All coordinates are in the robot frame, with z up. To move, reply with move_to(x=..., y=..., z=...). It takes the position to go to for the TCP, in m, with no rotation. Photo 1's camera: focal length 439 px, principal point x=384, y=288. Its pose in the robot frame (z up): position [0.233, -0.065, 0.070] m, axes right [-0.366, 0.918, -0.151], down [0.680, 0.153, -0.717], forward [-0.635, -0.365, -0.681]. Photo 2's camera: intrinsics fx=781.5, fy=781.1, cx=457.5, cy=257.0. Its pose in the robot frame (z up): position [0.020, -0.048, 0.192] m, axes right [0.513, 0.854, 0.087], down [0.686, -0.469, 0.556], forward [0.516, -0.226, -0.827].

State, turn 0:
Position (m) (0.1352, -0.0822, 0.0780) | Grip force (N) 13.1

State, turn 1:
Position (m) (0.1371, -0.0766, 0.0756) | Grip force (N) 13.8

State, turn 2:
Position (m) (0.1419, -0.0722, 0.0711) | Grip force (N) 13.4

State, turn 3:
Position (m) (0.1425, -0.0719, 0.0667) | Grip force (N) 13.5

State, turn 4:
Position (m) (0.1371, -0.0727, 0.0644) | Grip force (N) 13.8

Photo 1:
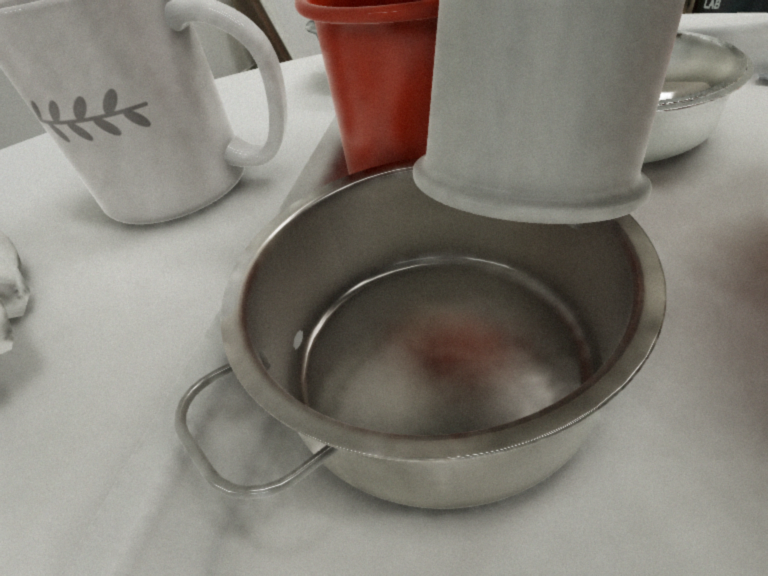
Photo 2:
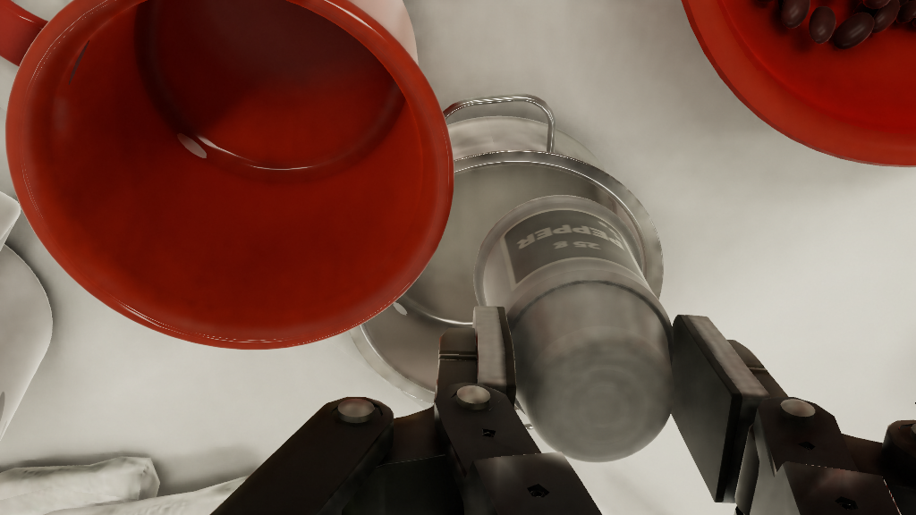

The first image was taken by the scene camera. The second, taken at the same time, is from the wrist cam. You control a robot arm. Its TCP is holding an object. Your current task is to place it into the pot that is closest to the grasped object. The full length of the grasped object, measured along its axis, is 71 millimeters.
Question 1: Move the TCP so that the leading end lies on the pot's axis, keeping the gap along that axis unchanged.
move_to(x=0.1467, y=-0.0924, z=0.0644)
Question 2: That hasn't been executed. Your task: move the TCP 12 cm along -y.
move_to(x=0.1371, y=-0.1927, z=0.0644)
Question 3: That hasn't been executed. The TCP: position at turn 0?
(0.1352, -0.0822, 0.0780)
